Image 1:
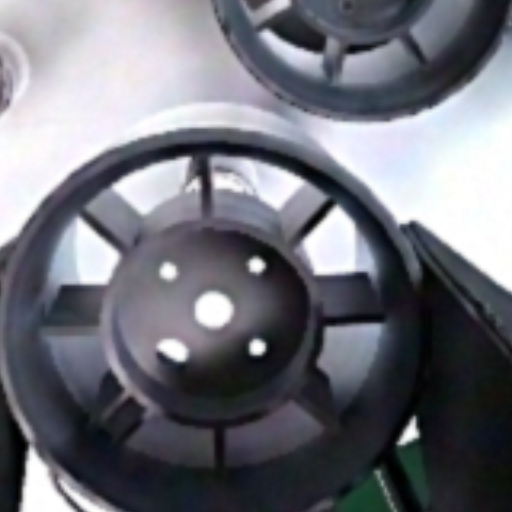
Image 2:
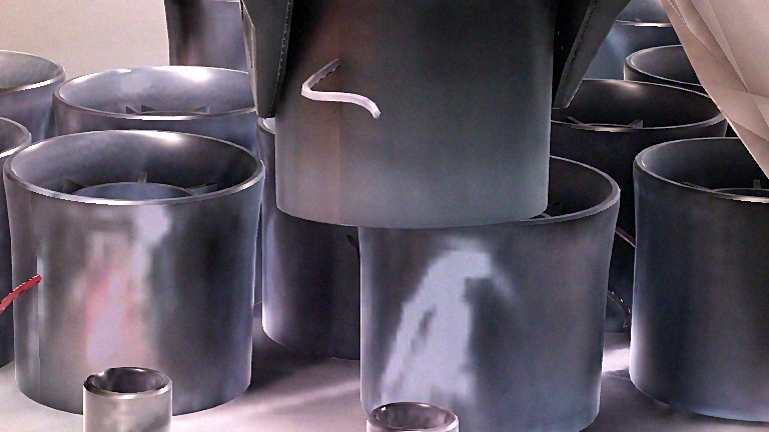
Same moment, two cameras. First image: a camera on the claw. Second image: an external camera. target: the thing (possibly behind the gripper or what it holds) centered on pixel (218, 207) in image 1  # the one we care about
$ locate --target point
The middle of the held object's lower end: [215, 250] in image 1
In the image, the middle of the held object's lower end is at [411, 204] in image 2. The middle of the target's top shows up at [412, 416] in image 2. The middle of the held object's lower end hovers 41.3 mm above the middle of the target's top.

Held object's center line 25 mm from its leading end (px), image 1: [214, 291]
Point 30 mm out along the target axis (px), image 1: [217, 257]
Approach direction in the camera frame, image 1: [-0.01, -0.20, 0.98]
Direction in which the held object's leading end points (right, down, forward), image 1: [-0.01, -0.09, 1.00]
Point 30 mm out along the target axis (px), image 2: [417, 269]
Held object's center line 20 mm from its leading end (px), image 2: [412, 102]
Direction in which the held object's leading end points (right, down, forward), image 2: [-0.01, 0.98, 0.18]
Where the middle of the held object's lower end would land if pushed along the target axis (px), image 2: [405, 406]
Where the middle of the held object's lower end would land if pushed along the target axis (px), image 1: [217, 182]
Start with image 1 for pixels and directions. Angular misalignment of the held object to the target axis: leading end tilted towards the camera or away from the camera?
Away
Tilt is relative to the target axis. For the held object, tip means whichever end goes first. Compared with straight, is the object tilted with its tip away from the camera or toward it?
It's tilted with its tip away from the camera.
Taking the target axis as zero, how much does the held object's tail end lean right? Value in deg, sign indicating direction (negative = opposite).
0
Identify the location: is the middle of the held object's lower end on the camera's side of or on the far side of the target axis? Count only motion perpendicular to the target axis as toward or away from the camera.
Camera's side
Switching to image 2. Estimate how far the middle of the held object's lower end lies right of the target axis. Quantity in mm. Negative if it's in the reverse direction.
-1.5
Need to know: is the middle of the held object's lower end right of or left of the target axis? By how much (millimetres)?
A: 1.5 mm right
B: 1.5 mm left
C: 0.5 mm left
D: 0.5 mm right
B
